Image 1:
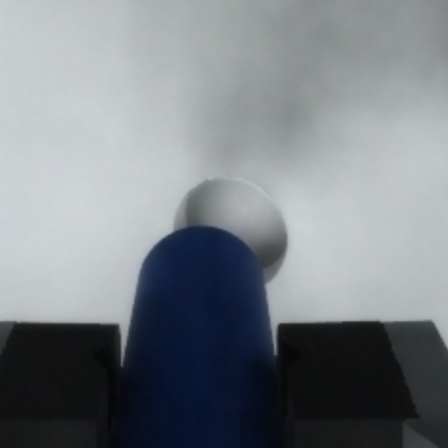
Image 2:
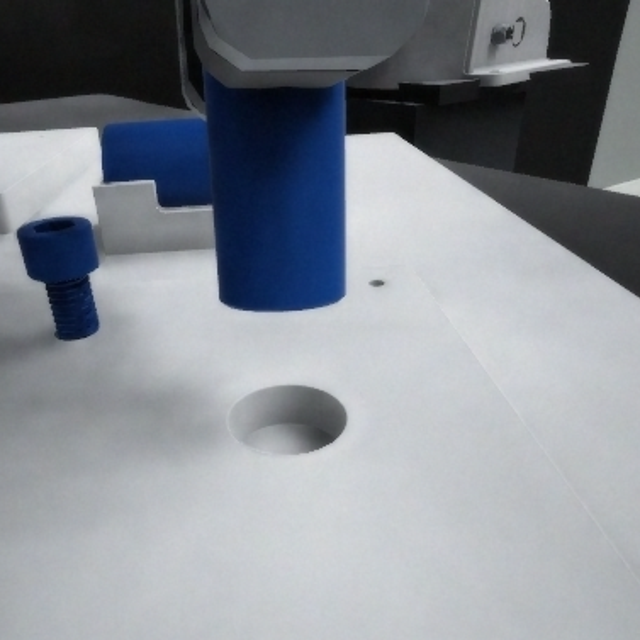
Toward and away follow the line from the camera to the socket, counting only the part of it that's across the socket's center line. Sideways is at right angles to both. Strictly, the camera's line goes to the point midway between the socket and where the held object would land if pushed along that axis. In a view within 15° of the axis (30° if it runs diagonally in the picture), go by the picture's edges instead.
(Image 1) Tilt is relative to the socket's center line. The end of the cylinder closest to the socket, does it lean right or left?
It leans left.
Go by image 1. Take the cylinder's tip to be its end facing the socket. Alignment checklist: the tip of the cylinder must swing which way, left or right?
right
